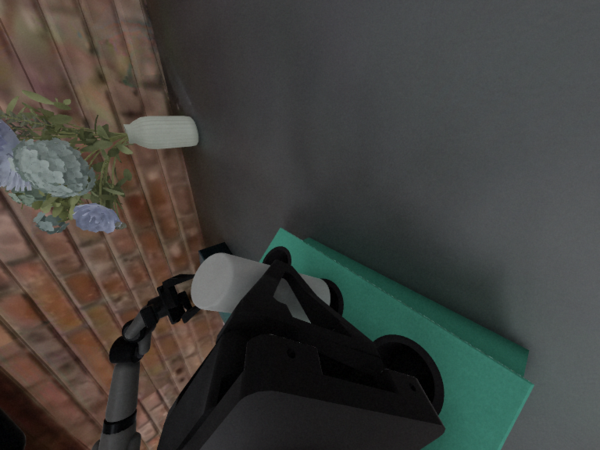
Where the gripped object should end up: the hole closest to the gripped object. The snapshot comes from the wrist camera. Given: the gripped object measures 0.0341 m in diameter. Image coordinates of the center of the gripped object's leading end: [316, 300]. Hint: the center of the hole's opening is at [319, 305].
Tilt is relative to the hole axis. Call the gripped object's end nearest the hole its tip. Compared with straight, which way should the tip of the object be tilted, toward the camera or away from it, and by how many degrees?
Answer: Away from the camera, 15°
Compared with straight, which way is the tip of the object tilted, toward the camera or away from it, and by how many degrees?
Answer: Toward the camera, 15°
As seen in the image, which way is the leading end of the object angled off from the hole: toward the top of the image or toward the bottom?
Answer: top
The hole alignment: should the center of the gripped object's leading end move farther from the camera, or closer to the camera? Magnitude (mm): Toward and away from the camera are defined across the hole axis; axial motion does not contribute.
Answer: closer, 1 mm
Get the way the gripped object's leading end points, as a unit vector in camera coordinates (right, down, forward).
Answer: [0.80, 0.33, 0.51]
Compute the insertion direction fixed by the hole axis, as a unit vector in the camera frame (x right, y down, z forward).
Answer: [0.60, 0.41, 0.68]
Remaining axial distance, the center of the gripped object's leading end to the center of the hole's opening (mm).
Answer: 5 mm
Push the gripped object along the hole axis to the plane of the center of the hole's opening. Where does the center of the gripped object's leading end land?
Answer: [319, 301]
